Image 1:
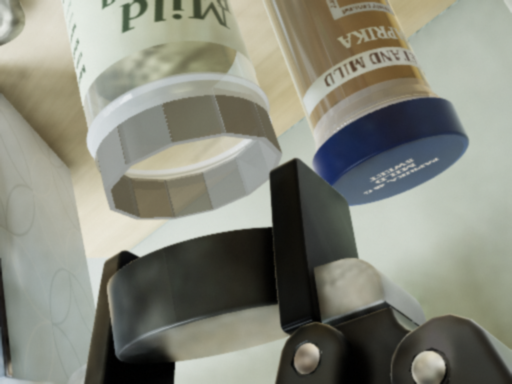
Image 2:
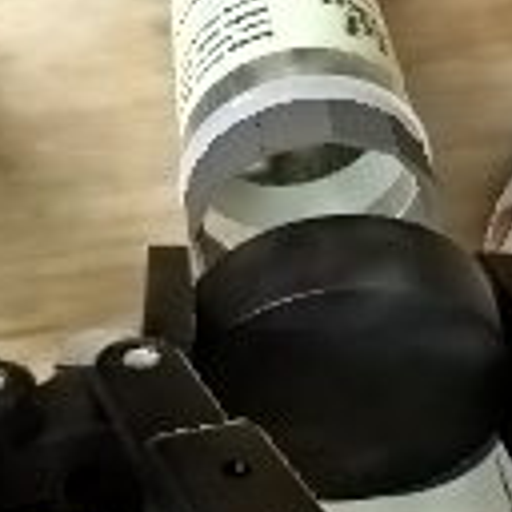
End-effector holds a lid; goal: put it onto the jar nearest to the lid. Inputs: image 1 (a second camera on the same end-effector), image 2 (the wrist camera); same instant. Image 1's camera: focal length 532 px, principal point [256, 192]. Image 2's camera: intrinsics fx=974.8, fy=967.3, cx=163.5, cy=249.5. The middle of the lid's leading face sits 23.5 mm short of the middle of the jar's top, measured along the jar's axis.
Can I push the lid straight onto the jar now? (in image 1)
No. Tilt the lid's rear end 4 deg right, pivoting on its leading end. Then push it straight on.
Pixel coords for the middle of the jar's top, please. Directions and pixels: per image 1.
[196, 182]
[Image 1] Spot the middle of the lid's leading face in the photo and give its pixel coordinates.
[219, 270]
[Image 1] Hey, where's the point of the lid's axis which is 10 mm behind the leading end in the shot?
[227, 312]
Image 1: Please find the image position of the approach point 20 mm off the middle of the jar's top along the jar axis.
[216, 256]
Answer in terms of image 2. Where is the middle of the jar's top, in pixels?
[314, 234]
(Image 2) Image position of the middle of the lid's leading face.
[332, 334]
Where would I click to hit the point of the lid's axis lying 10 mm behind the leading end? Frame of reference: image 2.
[341, 380]
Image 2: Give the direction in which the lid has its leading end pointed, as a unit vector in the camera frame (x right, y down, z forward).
[0.00, -0.66, 0.75]
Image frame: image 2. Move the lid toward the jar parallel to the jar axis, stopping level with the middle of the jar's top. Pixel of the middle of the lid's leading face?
[313, 234]
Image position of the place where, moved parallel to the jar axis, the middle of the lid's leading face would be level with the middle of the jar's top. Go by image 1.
[195, 182]
